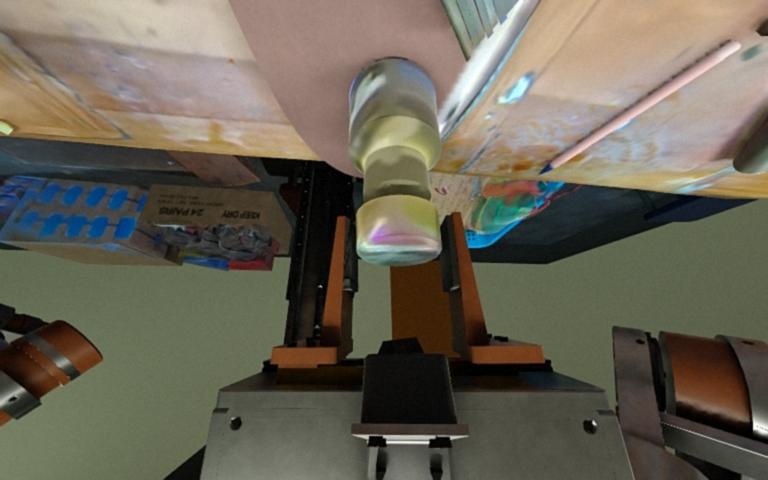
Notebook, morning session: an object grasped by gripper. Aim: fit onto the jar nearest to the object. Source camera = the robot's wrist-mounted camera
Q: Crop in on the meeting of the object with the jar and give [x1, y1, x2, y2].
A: [320, 130, 470, 280]
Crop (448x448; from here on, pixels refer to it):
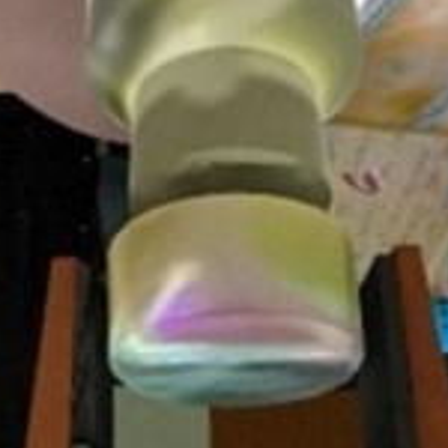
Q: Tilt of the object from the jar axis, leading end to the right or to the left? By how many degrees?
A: 0°
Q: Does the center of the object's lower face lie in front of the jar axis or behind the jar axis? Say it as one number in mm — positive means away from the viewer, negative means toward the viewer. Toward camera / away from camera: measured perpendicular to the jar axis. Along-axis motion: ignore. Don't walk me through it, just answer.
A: 5.4
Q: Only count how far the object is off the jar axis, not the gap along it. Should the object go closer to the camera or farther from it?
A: Closer
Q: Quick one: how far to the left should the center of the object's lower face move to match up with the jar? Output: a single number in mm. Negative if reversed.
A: -0.4
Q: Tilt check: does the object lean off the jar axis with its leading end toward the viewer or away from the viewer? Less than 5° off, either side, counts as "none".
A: none
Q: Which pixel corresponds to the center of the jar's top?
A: (230, 207)
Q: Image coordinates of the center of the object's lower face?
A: (230, 263)
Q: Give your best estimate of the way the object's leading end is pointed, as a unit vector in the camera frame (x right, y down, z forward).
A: [-0.01, -0.93, 0.37]
